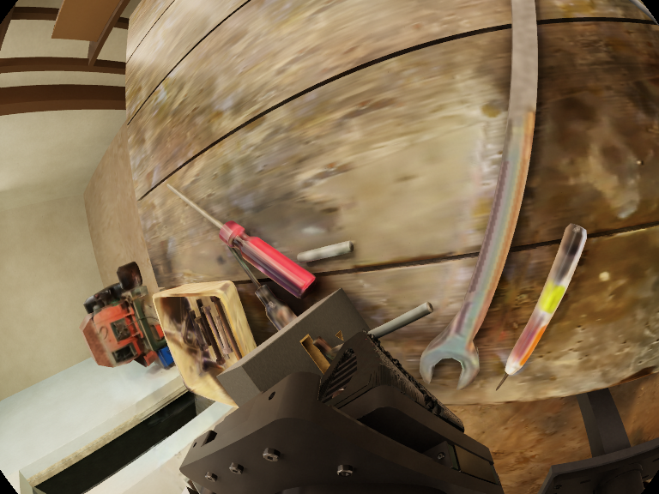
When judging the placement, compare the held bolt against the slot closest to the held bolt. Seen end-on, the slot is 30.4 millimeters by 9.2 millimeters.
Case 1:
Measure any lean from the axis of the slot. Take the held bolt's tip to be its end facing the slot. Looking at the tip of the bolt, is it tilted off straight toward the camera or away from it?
Away

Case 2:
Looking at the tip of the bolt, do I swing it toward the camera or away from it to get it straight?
Toward

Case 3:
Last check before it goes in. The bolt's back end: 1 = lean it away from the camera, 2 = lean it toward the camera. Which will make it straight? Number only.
1

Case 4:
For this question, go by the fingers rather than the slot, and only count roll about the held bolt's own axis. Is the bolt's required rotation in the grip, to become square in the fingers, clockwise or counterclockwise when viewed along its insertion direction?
Counterclockwise

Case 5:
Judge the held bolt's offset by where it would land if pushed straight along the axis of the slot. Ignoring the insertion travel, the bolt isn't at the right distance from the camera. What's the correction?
Bring it closer to the camera.

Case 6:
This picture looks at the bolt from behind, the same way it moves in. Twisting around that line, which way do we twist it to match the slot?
Clockwise.
